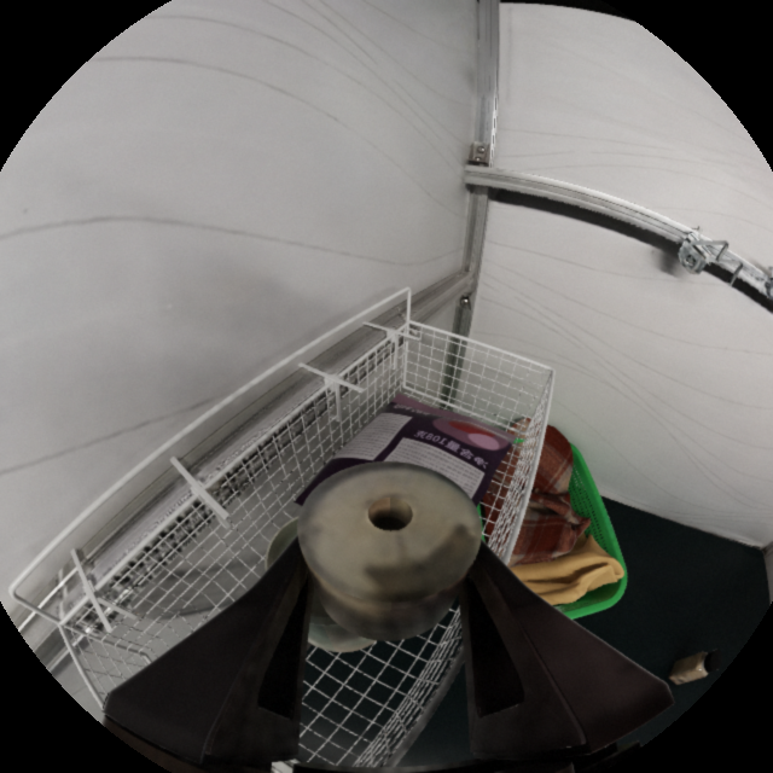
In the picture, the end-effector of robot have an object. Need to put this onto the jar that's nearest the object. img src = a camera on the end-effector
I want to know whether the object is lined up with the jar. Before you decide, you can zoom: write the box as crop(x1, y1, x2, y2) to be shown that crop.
crop(120, 303, 590, 773)
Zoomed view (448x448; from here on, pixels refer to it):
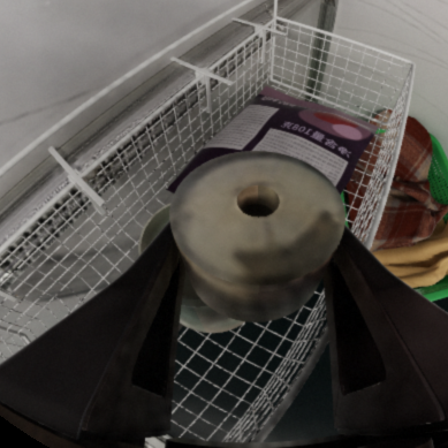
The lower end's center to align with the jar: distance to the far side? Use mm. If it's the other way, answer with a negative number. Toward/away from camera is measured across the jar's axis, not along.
+13
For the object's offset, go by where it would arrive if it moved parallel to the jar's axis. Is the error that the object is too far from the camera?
No
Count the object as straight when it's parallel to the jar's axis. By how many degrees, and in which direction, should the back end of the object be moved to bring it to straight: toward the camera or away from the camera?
11°, toward the camera
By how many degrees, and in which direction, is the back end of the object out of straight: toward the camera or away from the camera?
11°, away from the camera
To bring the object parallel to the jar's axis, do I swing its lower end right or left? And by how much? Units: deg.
right, 3°
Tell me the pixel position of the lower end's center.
[255, 260]
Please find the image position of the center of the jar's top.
[192, 245]
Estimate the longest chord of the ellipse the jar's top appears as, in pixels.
112 px
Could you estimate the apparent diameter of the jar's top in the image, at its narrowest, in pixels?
101 px
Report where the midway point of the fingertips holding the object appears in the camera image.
[256, 232]
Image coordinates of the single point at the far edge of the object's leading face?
[240, 212]
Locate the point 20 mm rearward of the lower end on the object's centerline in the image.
[256, 232]
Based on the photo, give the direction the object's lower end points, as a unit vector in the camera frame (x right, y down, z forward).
[-0.02, 0.90, 0.43]
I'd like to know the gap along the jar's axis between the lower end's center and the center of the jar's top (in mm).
6 mm
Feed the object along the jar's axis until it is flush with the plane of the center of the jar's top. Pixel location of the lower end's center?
[254, 265]
